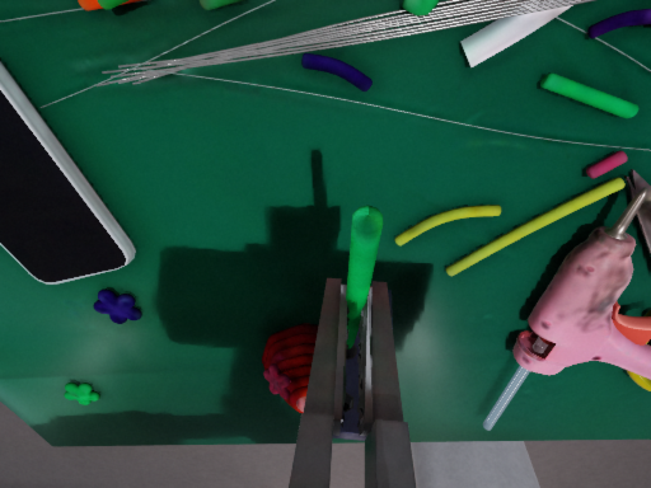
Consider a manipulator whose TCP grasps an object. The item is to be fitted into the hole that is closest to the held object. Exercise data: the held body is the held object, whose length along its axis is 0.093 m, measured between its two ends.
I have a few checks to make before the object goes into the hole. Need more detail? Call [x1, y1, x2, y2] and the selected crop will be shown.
[270, 280, 400, 410]
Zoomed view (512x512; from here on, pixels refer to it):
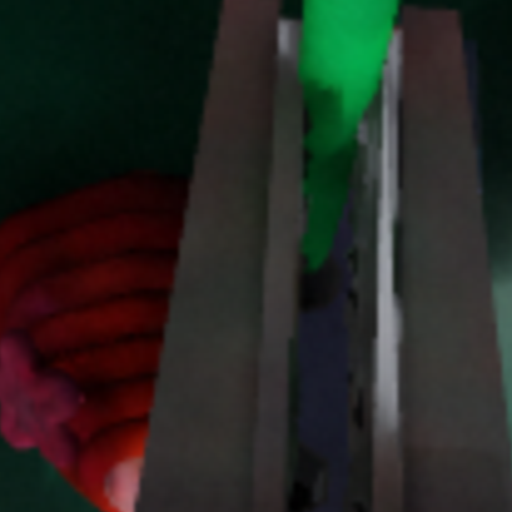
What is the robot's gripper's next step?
Tilt the object's back end 2° to the far side, pivoting on its leading end. Move the object 1.5 mm right and 5.8 mm to the far side. Then push it straight in.
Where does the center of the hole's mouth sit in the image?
[305, 277]
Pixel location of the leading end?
[298, 249]
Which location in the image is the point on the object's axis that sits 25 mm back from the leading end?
[311, 174]
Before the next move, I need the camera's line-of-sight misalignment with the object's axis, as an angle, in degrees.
15
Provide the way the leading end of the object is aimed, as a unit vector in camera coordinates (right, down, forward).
[0.00, 0.51, 0.86]
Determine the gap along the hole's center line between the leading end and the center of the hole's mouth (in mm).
29.3
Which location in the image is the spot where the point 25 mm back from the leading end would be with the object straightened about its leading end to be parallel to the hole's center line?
[315, 166]
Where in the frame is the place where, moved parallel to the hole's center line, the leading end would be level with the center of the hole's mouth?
[284, 320]
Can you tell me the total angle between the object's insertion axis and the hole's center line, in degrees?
2
